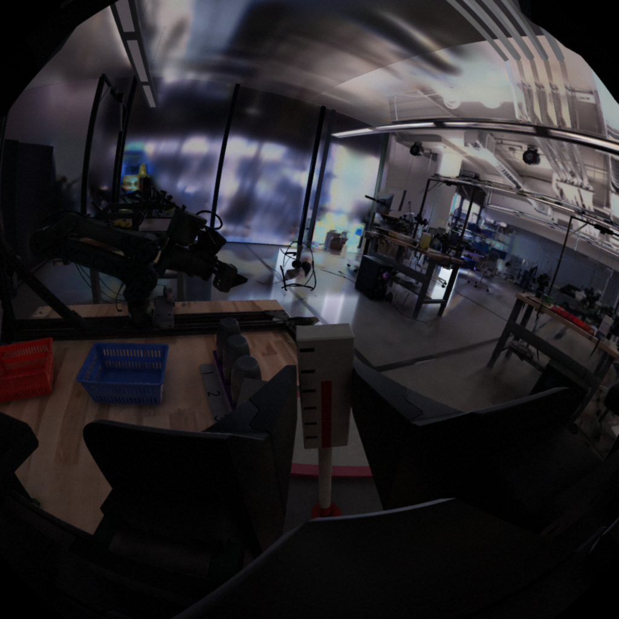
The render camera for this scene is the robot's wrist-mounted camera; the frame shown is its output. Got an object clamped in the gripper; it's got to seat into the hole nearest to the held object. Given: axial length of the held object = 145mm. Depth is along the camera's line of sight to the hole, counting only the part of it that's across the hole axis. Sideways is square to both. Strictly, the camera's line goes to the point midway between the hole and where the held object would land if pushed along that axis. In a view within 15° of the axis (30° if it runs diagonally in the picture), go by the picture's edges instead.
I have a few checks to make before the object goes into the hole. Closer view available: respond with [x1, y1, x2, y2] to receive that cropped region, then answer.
[280, 460, 380, 560]
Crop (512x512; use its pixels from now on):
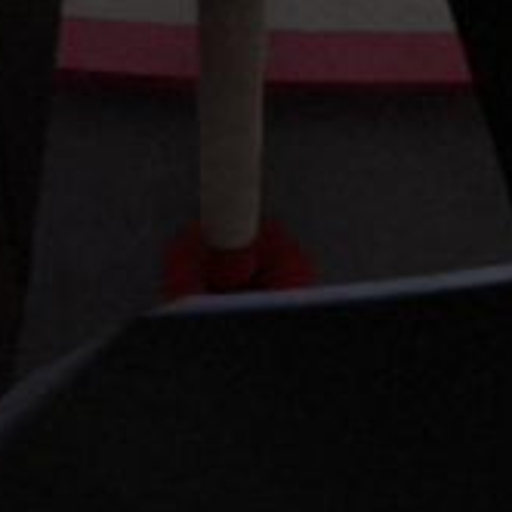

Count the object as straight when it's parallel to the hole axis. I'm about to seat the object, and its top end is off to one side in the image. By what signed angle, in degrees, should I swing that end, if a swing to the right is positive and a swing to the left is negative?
12°

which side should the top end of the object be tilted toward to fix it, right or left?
right

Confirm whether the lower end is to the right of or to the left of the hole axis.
left

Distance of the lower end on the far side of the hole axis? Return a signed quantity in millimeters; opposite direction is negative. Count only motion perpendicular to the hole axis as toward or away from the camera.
-4.3
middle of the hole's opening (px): (236, 274)
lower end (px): (229, 277)
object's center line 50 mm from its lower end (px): (230, 100)
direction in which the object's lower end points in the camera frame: [0.04, 0.92, 0.38]
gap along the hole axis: 6.8 mm
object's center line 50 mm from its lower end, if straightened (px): (330, 110)
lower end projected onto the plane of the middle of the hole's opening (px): (218, 294)
